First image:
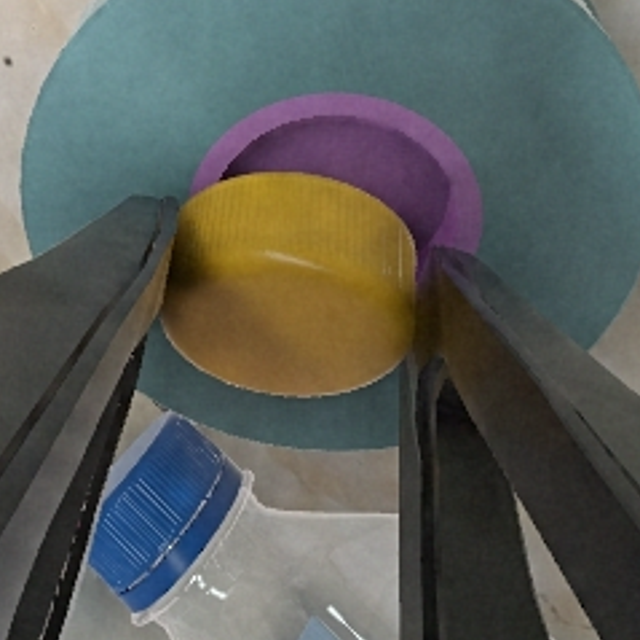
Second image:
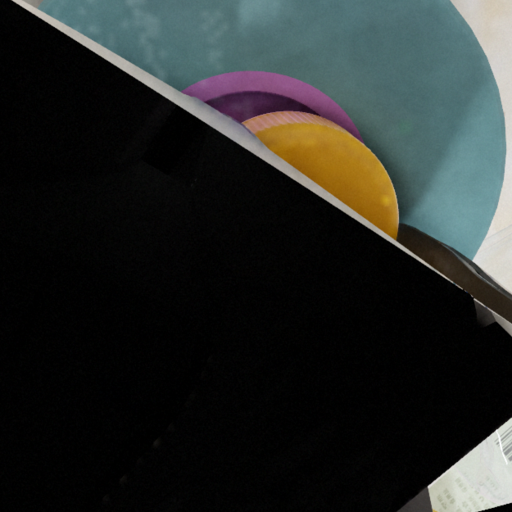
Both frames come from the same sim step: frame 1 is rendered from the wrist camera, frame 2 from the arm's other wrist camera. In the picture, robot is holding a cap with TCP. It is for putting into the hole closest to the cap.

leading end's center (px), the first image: (291, 252)
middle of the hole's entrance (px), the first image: (333, 222)
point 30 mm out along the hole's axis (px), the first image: (343, 413)
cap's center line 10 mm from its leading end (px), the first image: (284, 326)
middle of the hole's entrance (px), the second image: (253, 184)
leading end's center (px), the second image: (286, 208)
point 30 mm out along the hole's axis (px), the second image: (244, 303)
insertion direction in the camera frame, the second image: [-0.03, -0.45, 0.89]
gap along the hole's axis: 5.2 mm
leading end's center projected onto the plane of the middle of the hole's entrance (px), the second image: (285, 192)
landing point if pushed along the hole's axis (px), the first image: (291, 226)

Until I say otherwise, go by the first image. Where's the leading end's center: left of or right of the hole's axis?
left

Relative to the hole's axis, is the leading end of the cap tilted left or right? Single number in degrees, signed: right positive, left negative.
4

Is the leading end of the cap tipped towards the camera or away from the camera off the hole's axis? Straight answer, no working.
towards

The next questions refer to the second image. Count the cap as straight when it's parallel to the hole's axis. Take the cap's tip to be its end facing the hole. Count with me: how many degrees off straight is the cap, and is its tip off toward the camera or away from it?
14 degrees, away from the camera.

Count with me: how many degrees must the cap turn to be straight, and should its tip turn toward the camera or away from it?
14 degrees, toward the camera.
